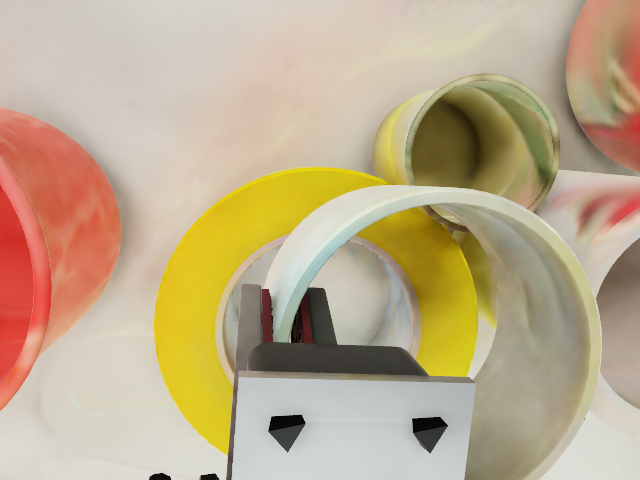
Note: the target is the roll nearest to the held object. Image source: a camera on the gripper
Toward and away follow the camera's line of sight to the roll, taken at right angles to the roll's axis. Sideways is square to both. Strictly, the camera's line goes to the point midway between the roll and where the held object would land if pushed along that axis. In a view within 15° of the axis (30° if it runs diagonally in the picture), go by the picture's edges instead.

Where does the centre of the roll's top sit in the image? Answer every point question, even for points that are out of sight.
(319, 331)

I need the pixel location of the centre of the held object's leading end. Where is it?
(389, 313)

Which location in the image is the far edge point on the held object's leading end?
(434, 423)

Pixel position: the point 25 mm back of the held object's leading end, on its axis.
(410, 332)

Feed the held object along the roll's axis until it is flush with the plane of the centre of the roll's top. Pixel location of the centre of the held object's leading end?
(373, 290)

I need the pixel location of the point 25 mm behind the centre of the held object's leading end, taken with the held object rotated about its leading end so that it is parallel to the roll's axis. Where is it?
(404, 336)

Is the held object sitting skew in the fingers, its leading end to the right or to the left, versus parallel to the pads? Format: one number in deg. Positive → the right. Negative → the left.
0

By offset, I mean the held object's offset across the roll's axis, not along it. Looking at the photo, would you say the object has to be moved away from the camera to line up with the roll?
Yes

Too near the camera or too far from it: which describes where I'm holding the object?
Too near the camera.

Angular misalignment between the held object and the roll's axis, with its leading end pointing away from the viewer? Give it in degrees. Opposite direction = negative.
+1

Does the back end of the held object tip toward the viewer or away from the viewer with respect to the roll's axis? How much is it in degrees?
1 deg toward

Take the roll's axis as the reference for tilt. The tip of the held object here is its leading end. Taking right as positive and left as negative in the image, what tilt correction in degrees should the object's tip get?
5°

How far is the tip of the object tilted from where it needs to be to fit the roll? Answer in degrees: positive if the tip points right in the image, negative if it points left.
-5°

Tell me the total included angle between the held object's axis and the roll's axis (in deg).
5
